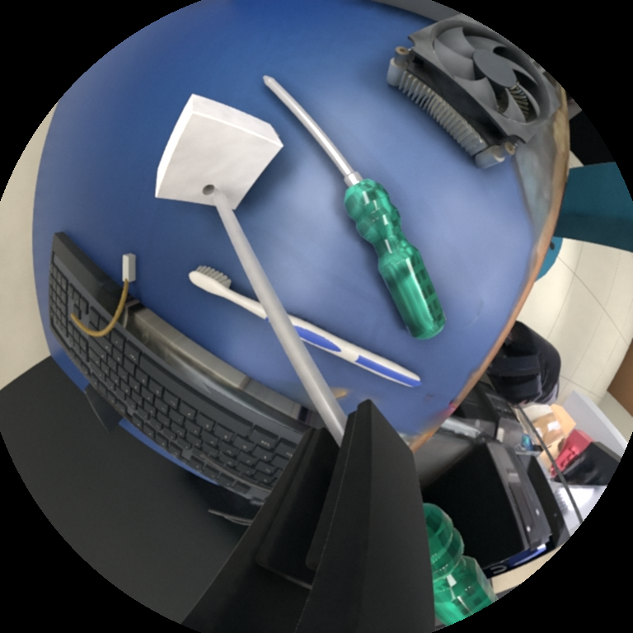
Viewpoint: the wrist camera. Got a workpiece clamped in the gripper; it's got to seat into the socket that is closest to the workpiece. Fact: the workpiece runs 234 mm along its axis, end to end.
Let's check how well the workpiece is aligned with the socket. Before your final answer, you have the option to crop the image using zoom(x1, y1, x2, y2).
zoom(150, 160, 250, 260)
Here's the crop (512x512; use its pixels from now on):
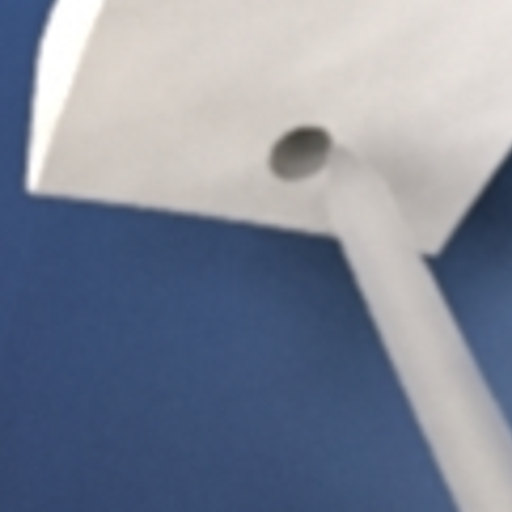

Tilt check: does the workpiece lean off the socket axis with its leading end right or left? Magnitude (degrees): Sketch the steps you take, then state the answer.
Leading end at [335, 152]
30 mm back along its center line: [416, 313]
If it were straight, that would be at [380, 368]
The difference has a component of 44.2 px right
At about 11.85 px/mm, that's 44.2 / 11.85 = 3.7 mm
Its tail end leans asin(3.7 / 30) = 7° that way, so its leading end points left
=> Left, 7 deg

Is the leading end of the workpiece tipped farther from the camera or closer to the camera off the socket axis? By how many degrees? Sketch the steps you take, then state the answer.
If it were straight, the workpiece would be seen about 40° from end-on
It's seen about 31° from end-on
Its tail end leans 40 - 31 = 9° closer to the camera, so its leading end points farther from the camera
=> Farther, 9 deg

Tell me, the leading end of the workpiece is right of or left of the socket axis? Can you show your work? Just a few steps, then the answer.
Leading end at [335, 152], socket at [301, 153]
Gap along the axis ≈ 1.5 mm
Pushed straight in, it lands at [333, 143]
Its miss has a component of 34.0 px right
Scale that way ≈ 9.93 px/mm
Offset = 34.0 / 9.93 = 3.4 mm
=> Right
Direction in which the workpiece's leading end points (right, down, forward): [-0.50, -0.80, 0.33]
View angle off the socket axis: 39 deg
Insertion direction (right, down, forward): [-0.36, -0.91, 0.22]
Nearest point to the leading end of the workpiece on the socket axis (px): [302, 162]
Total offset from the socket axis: 3.4 mm
